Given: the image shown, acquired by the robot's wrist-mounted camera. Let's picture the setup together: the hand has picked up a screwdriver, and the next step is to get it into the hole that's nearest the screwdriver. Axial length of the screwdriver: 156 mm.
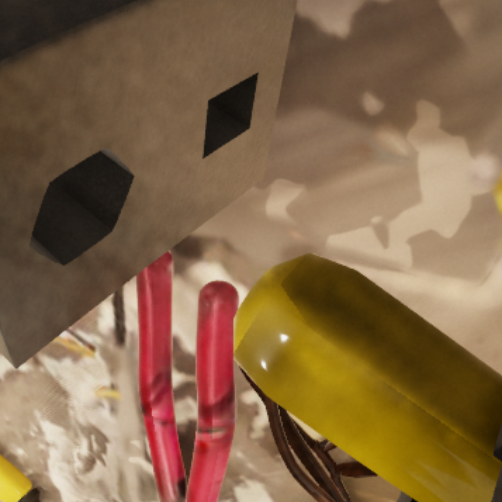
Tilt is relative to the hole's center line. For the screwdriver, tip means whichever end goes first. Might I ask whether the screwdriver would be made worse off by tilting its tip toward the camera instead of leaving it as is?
Yes
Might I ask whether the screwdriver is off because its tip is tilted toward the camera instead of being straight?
Yes
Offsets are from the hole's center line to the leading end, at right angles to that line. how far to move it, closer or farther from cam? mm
farther, 7 mm
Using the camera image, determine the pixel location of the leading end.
(255, 293)
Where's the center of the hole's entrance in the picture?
(83, 209)
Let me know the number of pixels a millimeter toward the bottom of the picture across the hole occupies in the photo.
4.9
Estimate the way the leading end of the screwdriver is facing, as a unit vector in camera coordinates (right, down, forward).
[-0.80, -0.57, 0.18]
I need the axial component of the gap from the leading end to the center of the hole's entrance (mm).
42
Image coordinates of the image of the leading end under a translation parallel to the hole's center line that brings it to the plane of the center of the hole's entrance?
(91, 168)
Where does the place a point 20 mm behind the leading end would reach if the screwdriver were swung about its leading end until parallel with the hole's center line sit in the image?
(352, 365)
